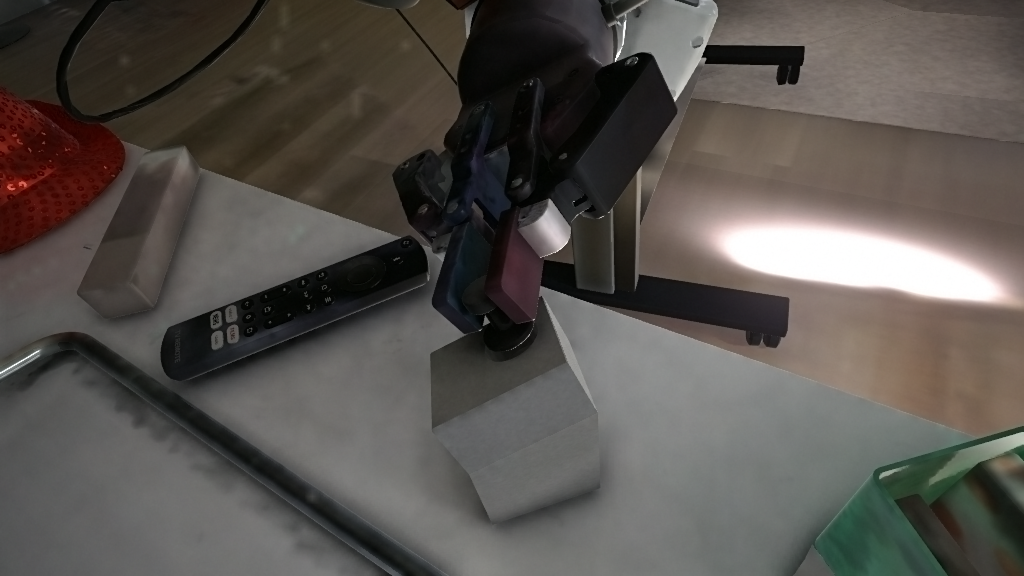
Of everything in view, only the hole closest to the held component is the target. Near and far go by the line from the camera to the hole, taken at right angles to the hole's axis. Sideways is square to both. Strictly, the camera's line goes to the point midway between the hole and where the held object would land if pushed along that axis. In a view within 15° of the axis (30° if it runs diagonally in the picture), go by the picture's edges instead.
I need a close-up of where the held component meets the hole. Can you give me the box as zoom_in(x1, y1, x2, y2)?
zoom_in(440, 250, 570, 380)
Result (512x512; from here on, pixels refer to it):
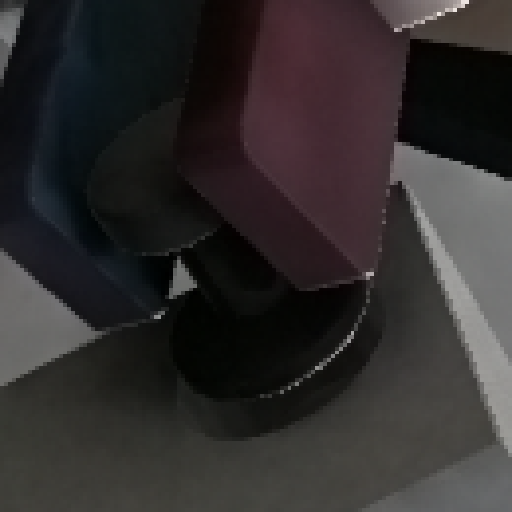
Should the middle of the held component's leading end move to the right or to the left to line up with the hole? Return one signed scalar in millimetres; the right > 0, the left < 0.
-1.1
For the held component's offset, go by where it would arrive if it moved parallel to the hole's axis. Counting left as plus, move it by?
1.1 mm
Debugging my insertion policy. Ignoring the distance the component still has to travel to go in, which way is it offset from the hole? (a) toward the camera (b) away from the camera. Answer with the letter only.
b
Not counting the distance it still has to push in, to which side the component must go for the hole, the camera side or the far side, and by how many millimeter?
To the camera side, 1.3 mm.
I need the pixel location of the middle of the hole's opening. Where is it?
(279, 351)
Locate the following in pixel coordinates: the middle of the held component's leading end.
(277, 325)
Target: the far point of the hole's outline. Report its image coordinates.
(244, 297)
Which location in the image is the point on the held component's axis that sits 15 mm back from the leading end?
(200, 209)
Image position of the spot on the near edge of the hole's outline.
(318, 411)
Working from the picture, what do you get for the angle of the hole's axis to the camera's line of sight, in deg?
55
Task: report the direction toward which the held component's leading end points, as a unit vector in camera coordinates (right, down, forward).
[0.46, 0.73, 0.51]
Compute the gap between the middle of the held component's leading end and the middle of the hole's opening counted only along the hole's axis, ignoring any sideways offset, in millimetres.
1.7
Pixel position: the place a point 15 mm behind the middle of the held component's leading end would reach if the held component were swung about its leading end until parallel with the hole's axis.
(200, 208)
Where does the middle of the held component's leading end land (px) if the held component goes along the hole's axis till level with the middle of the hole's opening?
(285, 338)
